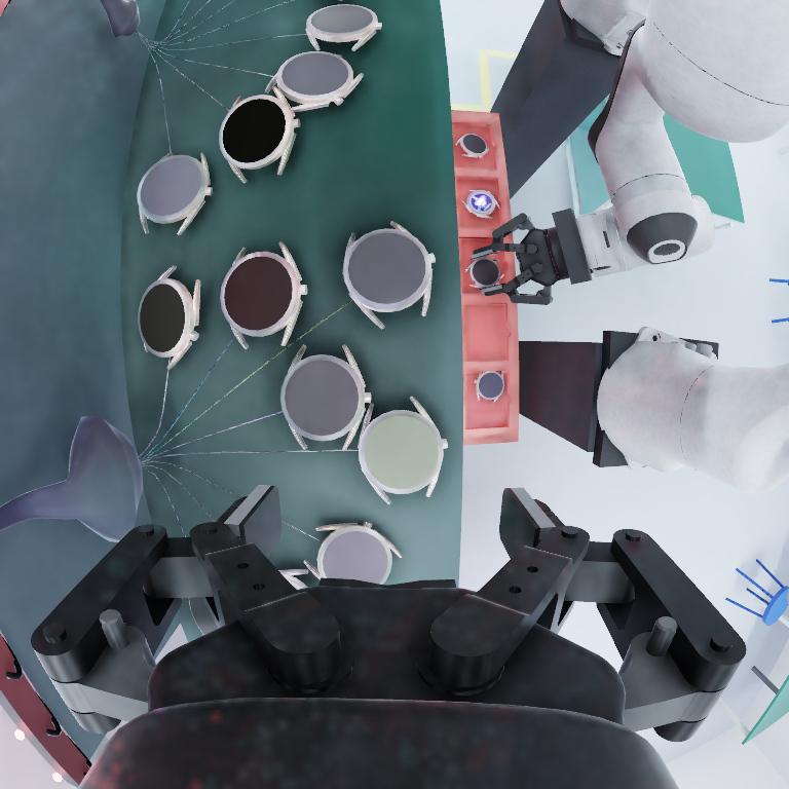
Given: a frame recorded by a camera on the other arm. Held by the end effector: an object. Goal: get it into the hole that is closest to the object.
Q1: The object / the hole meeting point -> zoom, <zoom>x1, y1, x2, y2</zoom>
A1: <zoom>380, 180, 540, 340</zoom>
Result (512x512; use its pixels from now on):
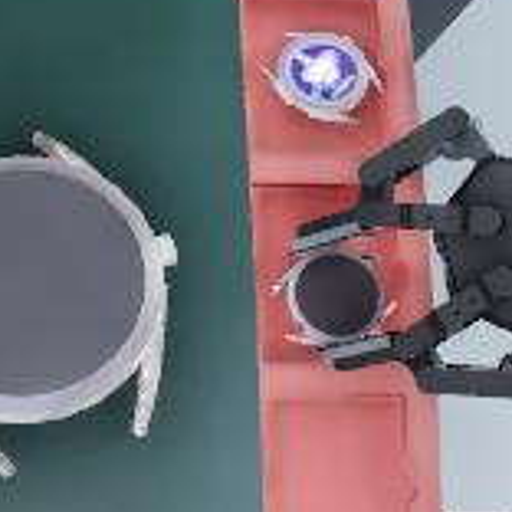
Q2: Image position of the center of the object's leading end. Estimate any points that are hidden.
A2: x=332, y=299
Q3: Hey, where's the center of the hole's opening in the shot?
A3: x=329, y=272
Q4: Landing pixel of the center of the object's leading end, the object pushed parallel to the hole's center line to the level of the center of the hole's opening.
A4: x=327, y=302
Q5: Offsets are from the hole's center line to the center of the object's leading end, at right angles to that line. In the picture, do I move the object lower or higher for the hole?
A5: Move it higher in the picture.
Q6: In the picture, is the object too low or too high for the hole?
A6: It's too low in the picture.
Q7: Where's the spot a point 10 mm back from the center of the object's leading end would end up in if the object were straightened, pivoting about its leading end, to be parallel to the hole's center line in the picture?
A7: x=337, y=295
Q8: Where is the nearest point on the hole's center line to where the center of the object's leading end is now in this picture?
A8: x=334, y=268
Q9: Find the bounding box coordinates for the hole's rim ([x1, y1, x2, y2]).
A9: [242, 181, 412, 364]
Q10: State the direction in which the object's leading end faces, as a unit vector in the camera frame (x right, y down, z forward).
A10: [0.03, -0.10, 0.99]
